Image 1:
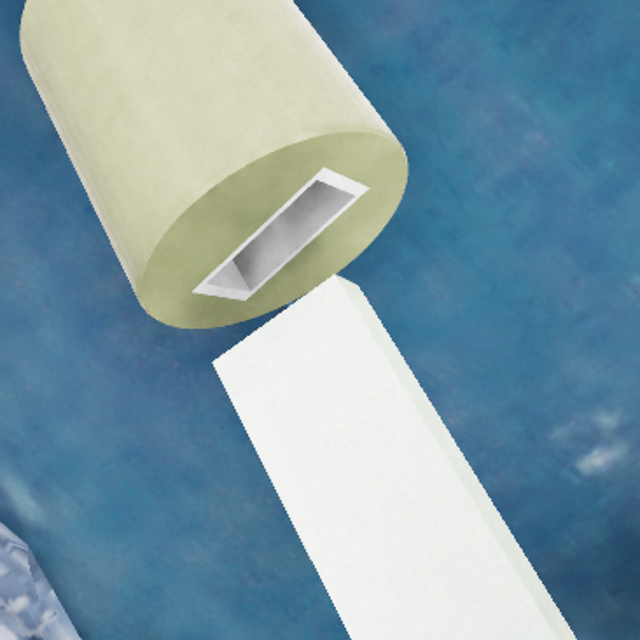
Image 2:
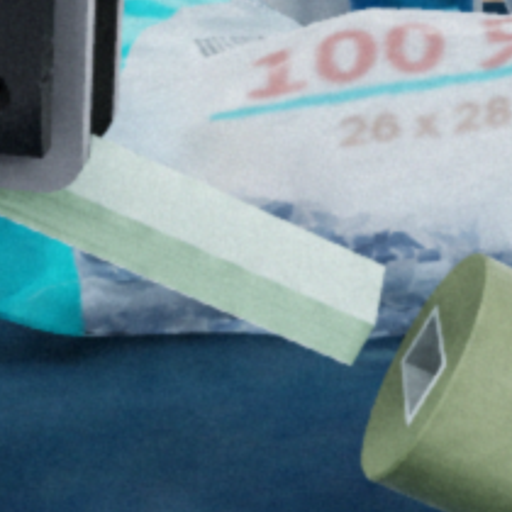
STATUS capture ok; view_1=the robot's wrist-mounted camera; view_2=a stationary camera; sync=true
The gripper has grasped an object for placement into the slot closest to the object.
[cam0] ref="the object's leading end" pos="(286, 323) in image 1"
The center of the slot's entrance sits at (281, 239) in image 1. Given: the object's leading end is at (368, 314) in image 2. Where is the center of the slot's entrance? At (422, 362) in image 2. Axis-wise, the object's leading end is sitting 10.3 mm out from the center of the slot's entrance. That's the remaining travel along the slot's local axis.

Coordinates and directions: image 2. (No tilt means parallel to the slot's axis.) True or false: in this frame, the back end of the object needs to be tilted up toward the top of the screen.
True

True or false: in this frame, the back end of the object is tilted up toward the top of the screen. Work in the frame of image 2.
False

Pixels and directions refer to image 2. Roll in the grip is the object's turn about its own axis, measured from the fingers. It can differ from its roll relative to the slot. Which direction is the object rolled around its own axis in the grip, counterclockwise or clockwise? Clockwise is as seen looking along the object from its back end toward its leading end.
clockwise

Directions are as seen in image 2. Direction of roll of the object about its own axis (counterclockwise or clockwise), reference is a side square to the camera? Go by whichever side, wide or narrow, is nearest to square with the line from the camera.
clockwise

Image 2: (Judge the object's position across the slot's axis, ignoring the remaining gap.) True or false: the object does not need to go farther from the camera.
True

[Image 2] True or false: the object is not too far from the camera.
False

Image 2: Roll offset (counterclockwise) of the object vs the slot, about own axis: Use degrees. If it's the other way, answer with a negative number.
-9

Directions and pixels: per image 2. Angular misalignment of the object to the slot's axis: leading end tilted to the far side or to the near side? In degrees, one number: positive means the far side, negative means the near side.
-3

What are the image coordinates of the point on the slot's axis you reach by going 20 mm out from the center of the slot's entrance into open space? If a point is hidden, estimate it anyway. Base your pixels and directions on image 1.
(359, 366)

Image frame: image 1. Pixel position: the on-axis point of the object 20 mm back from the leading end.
(367, 468)

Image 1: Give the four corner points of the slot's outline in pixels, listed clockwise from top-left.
(205, 283), (316, 179), (356, 195), (250, 291)

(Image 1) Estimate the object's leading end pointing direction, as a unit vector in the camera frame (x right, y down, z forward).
[-0.48, -0.78, 0.41]

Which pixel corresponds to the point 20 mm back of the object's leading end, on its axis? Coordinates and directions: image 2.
(247, 261)

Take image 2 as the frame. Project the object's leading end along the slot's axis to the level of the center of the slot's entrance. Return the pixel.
(426, 342)

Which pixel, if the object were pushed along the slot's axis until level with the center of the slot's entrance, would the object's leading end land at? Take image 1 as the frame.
(249, 259)

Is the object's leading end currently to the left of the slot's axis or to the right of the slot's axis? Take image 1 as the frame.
left
